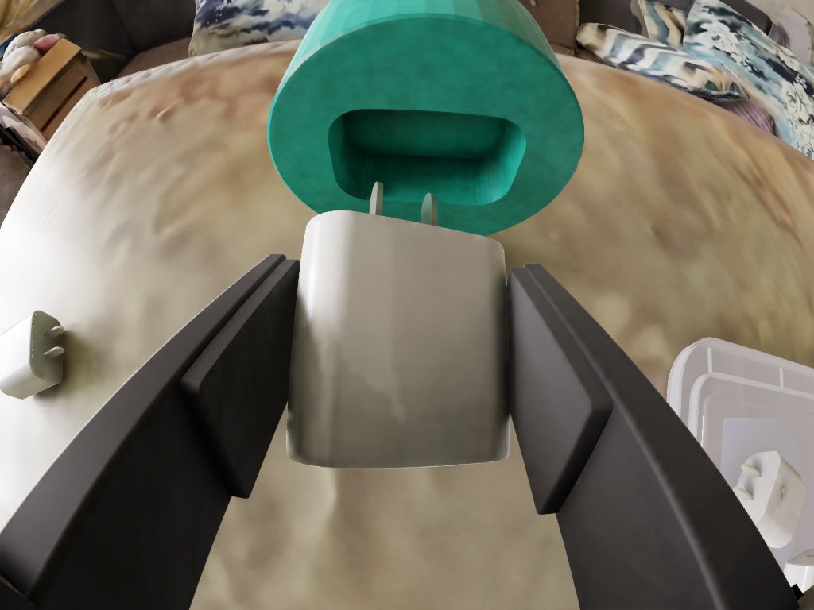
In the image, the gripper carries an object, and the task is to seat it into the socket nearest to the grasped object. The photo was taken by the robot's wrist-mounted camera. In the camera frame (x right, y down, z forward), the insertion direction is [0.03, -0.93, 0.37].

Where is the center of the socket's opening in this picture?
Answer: x=425, y=162

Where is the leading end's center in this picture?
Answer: x=403, y=189

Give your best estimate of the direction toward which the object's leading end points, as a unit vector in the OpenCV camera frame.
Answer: [0.03, -0.96, 0.26]

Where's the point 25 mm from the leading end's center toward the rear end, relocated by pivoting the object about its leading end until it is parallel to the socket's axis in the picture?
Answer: x=399, y=286

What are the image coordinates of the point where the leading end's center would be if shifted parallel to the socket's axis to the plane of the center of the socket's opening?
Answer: x=405, y=161

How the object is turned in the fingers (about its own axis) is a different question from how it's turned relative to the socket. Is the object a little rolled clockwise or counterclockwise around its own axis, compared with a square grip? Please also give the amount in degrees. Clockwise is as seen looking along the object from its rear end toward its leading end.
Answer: clockwise, 19°

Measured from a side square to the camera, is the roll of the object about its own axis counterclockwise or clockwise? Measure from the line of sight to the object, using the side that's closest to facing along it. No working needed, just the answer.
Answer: clockwise

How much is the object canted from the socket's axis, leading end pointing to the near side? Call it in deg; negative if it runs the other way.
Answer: 6

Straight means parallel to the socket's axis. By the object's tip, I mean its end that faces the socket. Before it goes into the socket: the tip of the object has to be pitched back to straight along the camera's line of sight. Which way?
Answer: Away from the lens

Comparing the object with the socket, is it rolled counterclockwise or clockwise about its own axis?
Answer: clockwise

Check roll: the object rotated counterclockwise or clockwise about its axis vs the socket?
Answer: clockwise
